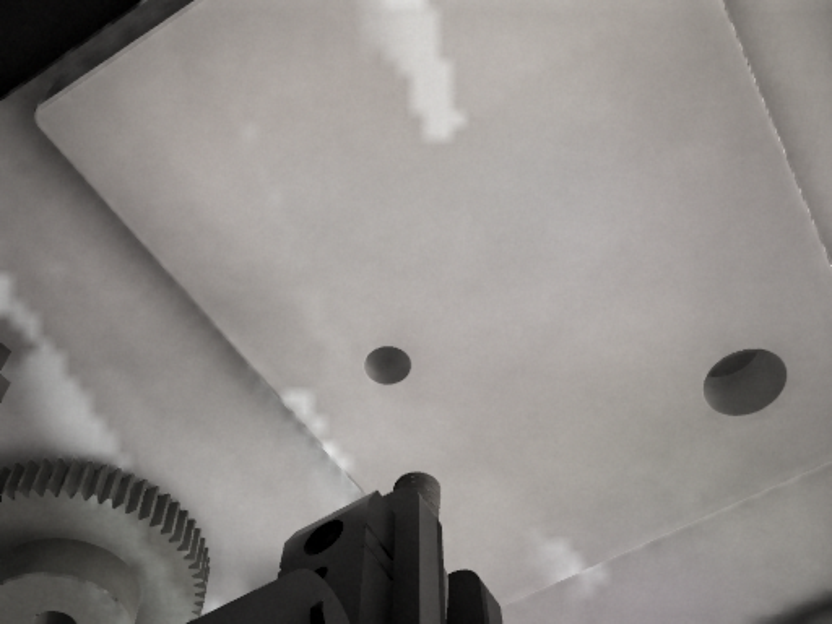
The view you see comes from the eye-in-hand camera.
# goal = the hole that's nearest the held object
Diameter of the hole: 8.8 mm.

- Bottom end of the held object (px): x=417, y=489
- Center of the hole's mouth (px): x=387, y=366
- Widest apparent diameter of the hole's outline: 46 px
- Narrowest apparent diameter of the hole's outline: 37 px
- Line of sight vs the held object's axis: 41°
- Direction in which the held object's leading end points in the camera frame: [0.08, -0.50, 0.86]
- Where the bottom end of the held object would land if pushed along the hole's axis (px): x=409, y=385
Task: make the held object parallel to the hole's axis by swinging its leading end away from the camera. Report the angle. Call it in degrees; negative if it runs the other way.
-3
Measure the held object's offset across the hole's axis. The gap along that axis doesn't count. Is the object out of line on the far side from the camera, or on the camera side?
On the far side from the camera, 5.2 mm.
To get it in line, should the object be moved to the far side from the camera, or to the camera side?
To the camera side, 5.2 mm.
